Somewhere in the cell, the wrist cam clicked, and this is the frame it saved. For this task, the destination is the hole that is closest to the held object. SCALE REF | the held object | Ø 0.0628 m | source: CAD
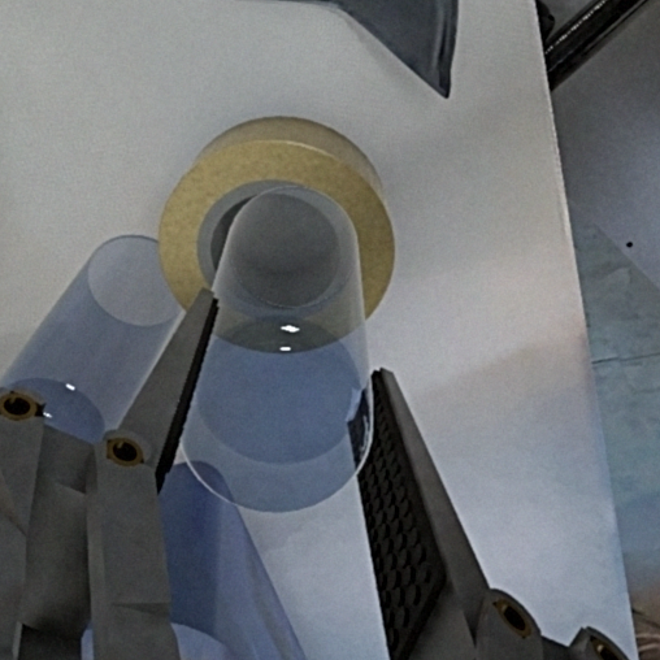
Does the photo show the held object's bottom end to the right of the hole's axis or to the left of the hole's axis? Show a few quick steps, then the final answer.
Leading end at (292, 247), hole at (275, 253)
Gap along the axis ≈ 3.8 mm
Pushed straight in, it lands at (293, 243)
Its miss has a component of 16.1 px to the right
Scale that way ≈ 2.03 px/mm
Offset = 16.1 / 2.03 = 7.9 mm
Answer: Right
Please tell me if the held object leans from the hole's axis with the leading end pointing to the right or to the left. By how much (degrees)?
Left, 1 deg
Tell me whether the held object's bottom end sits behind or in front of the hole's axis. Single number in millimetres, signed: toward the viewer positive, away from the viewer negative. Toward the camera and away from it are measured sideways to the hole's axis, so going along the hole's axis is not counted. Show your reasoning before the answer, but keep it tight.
Leading end at (292, 247), hole at (275, 253)
Gap along the axis ≈ 3.8 mm
Pushed straight in, it lands at (293, 243)
Its miss has a component of 12.7 px toward the viewer
Scale that way ≈ 1.82 px/mm
Offset = 12.7 / 1.82 = 7.0 mm
Answer: 7.0
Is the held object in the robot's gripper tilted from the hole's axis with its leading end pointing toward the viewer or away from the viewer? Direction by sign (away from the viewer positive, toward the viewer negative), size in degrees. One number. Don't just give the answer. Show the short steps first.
Leading end at (292, 247)
50 mm back along its center line: (287, 299)
If it were straight, that would be at (282, 312)
The difference has a component of 13.4 px toward the viewer
At about 2.2 px/mm, that's 13.4 / 2.2 = 6.1 mm
Its tail end leans asin(6.1 / 50) = 7° that way, so its leading end points away from the viewer
Answer: 7
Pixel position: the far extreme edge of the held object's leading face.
(281, 307)
